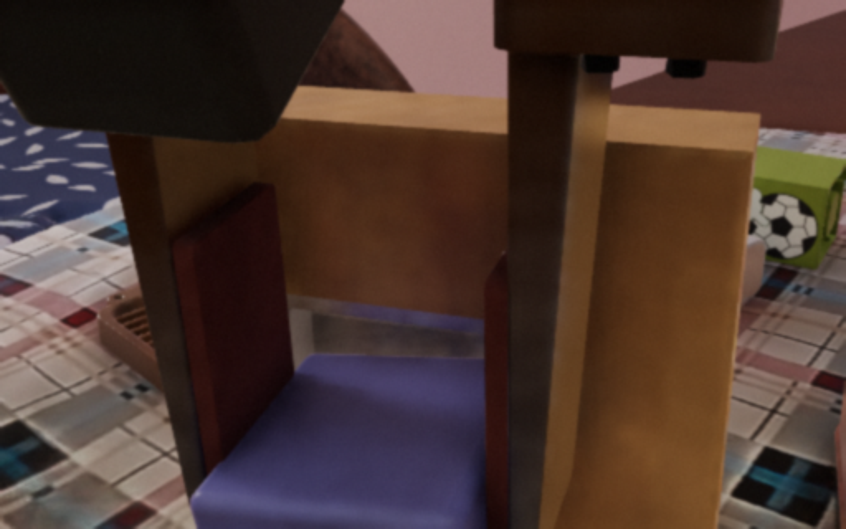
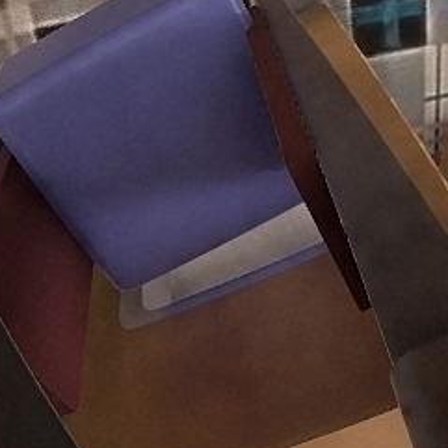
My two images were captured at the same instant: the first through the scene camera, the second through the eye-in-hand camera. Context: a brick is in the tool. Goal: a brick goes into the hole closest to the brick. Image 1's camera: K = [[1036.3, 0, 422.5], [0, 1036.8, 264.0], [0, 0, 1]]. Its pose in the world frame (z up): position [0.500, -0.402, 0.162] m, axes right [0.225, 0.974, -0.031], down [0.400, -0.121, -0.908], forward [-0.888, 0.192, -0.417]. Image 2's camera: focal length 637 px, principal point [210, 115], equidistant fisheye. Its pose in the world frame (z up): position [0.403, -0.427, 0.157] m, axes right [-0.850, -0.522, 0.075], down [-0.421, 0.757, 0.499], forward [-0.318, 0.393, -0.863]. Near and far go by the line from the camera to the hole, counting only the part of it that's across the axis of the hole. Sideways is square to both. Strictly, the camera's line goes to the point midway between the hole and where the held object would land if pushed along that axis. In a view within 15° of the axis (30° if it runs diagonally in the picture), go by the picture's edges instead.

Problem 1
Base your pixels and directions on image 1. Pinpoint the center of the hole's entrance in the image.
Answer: [406, 389]
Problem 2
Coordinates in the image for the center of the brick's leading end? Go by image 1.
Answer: [426, 404]
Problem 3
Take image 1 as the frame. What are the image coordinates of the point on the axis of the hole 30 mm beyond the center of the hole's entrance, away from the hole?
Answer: [333, 495]
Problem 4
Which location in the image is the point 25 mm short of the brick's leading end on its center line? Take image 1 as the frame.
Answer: [368, 500]
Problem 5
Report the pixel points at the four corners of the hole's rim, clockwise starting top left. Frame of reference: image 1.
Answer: [279, 306], [537, 341], [535, 474], [292, 431]
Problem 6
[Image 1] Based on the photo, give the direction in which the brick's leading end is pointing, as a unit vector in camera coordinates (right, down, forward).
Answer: [0.33, -0.43, 0.84]
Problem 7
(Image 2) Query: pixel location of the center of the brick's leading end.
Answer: [215, 215]
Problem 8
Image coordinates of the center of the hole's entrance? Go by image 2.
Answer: [252, 218]
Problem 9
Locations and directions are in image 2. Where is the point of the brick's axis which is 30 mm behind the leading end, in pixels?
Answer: [130, 75]
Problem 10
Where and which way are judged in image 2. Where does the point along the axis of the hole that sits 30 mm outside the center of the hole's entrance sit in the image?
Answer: [173, 84]
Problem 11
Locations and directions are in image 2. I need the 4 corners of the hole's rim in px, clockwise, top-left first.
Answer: [142, 221], [349, 129], [390, 211], [142, 314]
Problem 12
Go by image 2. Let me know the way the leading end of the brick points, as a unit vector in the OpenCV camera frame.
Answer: [0.44, 0.78, 0.45]
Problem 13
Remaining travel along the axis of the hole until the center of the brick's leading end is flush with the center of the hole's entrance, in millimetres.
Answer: 4 mm
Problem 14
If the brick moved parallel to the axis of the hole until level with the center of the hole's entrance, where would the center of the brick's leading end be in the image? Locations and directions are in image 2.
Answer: [226, 232]
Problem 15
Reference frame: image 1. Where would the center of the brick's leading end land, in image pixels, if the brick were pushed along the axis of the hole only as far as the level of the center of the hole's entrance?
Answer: [435, 389]
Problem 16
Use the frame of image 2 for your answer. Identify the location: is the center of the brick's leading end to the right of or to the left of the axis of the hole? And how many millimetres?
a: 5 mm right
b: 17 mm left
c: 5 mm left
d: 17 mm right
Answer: c
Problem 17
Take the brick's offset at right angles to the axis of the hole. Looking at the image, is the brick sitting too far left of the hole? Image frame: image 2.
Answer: Yes
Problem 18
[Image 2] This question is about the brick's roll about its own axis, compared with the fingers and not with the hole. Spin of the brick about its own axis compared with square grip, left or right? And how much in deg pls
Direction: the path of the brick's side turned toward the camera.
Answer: right, 8 deg
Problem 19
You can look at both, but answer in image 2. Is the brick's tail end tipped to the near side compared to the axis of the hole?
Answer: no
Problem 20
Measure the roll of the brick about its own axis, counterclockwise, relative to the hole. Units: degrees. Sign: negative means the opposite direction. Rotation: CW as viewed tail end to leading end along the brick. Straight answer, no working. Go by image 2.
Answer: 7
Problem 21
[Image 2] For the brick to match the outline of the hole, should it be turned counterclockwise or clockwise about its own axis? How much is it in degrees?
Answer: clockwise, 7 deg
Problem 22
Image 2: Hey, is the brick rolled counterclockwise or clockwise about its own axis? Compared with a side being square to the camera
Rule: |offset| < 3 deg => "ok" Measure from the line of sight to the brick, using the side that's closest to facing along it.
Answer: clockwise
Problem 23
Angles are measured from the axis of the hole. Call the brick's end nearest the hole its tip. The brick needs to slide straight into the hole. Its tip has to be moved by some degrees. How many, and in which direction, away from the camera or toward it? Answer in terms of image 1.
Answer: 2 degrees, away from the camera.
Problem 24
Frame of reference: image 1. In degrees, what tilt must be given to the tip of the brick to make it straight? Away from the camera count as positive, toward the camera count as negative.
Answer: +2°
